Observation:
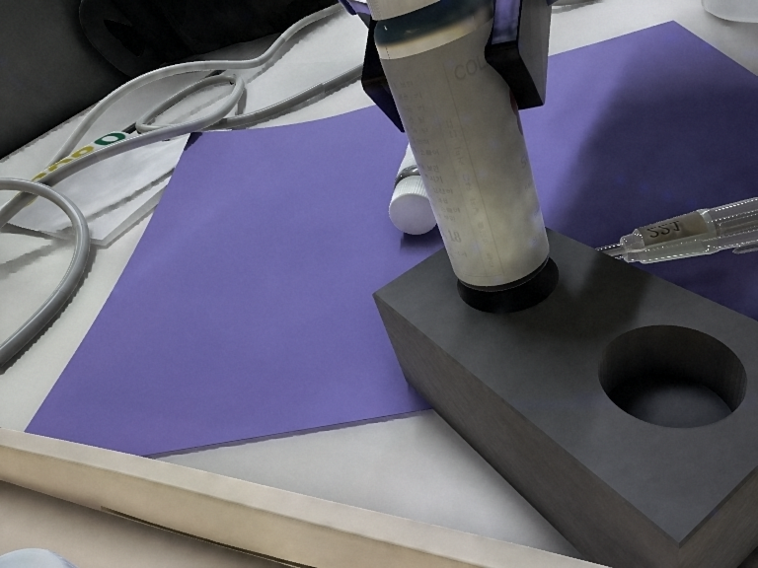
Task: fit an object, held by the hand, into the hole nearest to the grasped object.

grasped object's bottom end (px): [502, 264]
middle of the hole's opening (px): [506, 278]
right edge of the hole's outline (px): [558, 269]
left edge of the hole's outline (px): [456, 287]
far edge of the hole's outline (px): [501, 248]
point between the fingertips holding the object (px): [451, 99]
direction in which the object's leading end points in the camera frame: [0.35, 0.77, 0.53]
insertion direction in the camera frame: [0.28, 0.75, 0.60]
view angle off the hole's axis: 50 degrees
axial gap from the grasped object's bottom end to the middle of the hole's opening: 4.9 mm
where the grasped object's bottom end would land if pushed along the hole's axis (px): [505, 279]
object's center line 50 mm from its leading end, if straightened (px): [466, 70]
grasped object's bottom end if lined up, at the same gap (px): [503, 263]
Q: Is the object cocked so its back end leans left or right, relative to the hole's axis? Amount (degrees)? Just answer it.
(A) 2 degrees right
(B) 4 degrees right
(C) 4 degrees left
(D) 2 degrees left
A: C
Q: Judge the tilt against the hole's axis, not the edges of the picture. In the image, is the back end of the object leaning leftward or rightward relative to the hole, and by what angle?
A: Leftward, 4°
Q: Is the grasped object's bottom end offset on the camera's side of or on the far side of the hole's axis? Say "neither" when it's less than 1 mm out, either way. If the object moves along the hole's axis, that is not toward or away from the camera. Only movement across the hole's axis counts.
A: neither
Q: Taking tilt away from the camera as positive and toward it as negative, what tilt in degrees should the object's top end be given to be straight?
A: -4°
